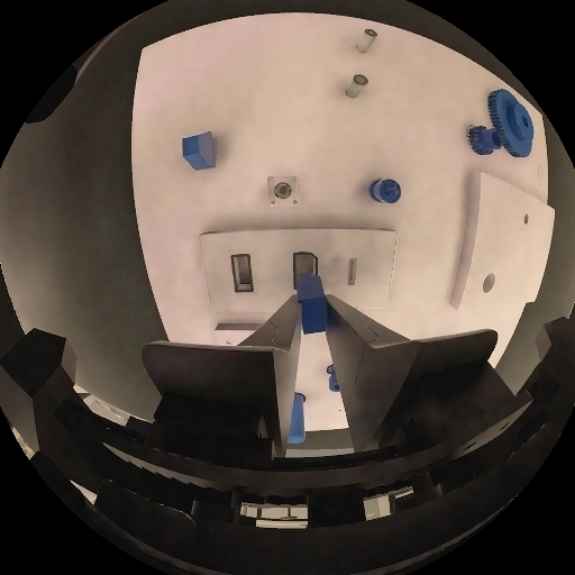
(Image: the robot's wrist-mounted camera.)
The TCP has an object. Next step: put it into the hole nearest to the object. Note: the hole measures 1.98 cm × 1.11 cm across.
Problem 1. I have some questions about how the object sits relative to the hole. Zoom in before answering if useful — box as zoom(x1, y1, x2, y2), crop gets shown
zoom(250, 220, 370, 340)
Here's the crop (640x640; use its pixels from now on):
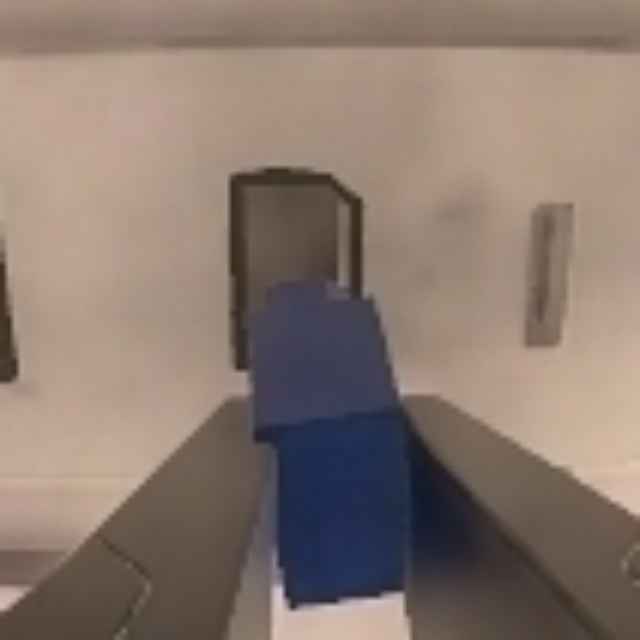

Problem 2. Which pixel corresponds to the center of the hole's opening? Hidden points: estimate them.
(296, 272)

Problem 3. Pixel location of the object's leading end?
(316, 349)

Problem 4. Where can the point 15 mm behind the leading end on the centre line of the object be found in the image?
(330, 436)

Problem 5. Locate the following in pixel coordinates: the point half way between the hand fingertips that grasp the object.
(317, 448)

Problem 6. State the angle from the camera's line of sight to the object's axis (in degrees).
33

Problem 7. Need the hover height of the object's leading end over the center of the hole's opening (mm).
7

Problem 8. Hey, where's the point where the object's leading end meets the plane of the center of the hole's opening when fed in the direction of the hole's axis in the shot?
(311, 322)

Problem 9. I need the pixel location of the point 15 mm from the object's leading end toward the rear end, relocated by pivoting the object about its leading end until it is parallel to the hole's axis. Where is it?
(328, 415)

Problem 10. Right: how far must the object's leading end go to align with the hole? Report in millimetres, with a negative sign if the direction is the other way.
-1

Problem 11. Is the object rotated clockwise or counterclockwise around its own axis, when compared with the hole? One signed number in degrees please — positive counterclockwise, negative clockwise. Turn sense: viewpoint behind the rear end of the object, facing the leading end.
9

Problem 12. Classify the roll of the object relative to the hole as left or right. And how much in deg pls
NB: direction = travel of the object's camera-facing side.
9 degrees left

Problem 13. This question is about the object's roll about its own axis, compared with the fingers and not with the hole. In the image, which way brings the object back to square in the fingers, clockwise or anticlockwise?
clockwise

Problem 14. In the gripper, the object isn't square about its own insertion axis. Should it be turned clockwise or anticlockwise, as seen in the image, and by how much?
clockwise, 9°

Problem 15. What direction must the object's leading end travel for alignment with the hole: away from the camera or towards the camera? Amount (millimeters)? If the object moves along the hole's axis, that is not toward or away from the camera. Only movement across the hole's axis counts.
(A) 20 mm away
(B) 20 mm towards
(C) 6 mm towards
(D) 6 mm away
C

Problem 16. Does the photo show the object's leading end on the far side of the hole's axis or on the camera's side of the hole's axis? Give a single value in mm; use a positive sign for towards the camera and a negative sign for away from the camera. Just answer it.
-6

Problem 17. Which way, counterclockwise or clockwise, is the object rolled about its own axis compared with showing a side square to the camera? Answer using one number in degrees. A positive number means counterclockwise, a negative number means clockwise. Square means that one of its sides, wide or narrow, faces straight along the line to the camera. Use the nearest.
-1

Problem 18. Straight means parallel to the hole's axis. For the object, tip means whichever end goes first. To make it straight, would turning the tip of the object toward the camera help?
No

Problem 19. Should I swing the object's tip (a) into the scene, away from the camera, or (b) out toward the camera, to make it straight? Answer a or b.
a
